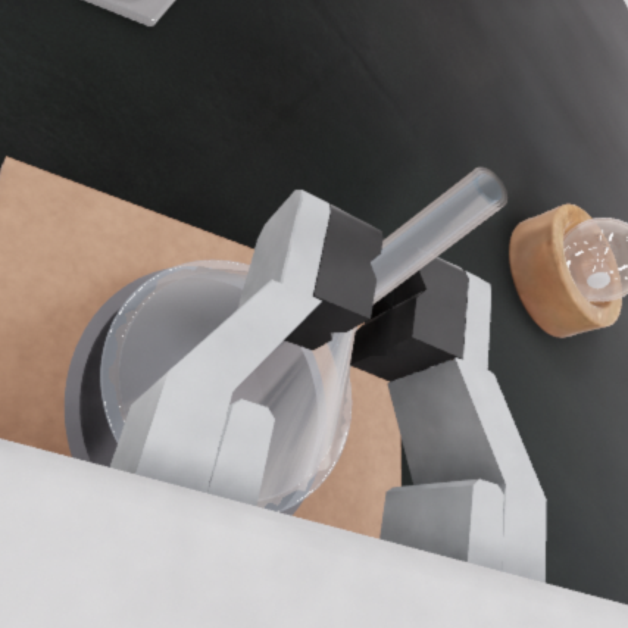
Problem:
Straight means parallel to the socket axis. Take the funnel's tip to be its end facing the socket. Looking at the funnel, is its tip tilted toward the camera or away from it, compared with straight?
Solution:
away

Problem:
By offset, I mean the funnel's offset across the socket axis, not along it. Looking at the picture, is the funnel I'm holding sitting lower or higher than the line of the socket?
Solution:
higher

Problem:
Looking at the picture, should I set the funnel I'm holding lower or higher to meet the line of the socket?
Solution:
lower

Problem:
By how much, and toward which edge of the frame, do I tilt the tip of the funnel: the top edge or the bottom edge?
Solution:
9° toward the top edge

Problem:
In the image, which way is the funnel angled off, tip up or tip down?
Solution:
Tip down

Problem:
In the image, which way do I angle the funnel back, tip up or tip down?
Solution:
Tip up

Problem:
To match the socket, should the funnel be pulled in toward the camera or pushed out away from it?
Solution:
Pushed out

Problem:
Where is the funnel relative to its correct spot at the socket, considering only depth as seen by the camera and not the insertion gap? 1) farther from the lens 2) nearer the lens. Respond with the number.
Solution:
2

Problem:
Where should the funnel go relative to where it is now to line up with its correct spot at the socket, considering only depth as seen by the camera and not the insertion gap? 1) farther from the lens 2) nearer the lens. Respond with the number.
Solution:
1
